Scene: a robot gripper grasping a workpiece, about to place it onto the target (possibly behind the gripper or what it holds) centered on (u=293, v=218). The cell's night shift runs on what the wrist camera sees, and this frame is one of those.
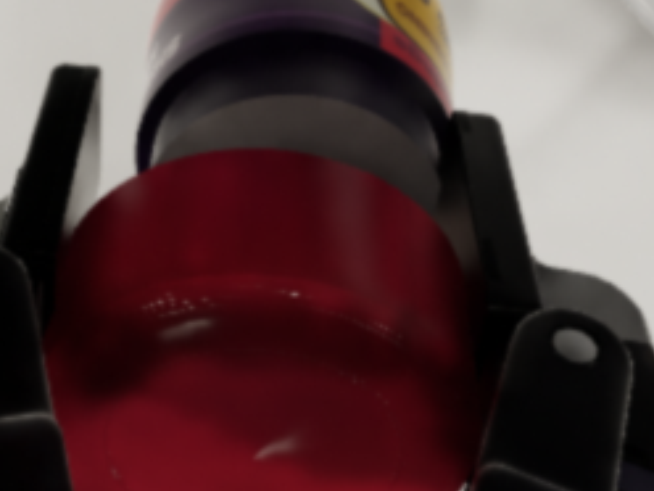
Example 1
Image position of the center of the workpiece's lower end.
(260, 303)
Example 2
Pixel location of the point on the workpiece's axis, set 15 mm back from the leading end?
(255, 403)
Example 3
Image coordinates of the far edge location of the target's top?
(287, 327)
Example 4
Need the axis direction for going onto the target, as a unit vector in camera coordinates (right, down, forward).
[0.06, -0.51, 0.86]
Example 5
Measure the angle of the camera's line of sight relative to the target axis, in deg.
41°
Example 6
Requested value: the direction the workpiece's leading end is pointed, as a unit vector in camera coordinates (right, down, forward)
[0.05, -0.53, 0.84]
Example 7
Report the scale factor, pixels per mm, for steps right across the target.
7.2
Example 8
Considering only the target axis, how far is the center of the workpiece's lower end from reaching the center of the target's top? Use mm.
19.1 mm
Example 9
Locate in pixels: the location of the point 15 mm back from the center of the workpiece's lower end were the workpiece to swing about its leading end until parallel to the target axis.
(254, 401)
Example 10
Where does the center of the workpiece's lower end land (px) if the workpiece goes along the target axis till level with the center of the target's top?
(266, 202)
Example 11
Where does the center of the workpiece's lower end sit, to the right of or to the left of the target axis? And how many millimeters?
left, 3.9 mm
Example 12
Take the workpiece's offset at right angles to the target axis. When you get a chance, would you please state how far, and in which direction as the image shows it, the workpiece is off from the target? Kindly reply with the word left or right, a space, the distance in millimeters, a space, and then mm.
left 3.9 mm
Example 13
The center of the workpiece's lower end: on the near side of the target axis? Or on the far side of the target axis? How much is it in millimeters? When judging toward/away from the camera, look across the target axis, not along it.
near side, 2.6 mm
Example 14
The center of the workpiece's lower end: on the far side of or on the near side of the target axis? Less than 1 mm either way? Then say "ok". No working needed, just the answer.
near side
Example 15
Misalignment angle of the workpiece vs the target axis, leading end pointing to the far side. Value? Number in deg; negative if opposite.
-2
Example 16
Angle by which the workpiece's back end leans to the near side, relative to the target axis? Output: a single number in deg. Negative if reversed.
-2
